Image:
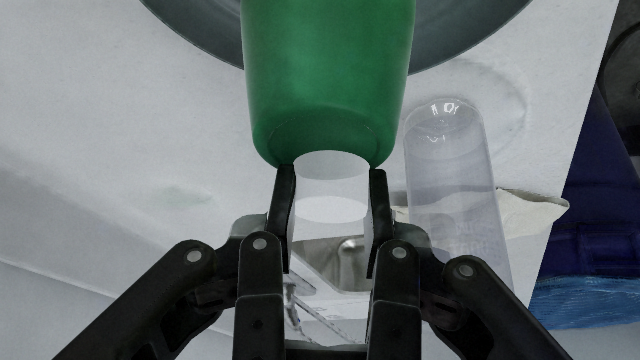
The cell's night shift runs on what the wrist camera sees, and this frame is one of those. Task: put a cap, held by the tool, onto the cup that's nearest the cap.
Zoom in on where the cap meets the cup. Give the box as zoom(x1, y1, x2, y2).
zoom(160, 60, 440, 340)
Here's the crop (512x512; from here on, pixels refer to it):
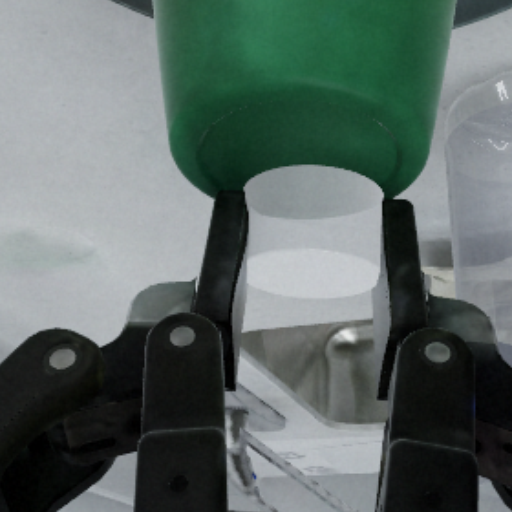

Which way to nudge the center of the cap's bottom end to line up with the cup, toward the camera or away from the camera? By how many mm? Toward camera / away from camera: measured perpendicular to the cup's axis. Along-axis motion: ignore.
12.3 mm toward

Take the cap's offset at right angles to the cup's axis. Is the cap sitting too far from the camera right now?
Yes

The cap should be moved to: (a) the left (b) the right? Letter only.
a

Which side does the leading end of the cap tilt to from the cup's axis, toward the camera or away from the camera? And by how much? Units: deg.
5.4° toward

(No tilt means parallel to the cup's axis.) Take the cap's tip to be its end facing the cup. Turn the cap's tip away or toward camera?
away

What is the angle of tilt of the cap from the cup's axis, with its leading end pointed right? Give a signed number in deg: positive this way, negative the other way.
1.2
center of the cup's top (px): [298, 158]
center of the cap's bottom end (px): [313, 197]
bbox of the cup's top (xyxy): [168, 76, 430, 220]
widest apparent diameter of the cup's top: 263 px
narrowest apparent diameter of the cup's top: 143 px
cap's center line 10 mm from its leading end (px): [311, 241]
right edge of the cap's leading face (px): [383, 200]
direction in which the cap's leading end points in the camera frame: [0.05, -0.92, 0.39]
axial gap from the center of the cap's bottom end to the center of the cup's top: 1.7 mm
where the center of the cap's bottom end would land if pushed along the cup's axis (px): [313, 190]
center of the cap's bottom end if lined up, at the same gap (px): [298, 165]
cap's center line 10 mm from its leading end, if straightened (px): [312, 239]
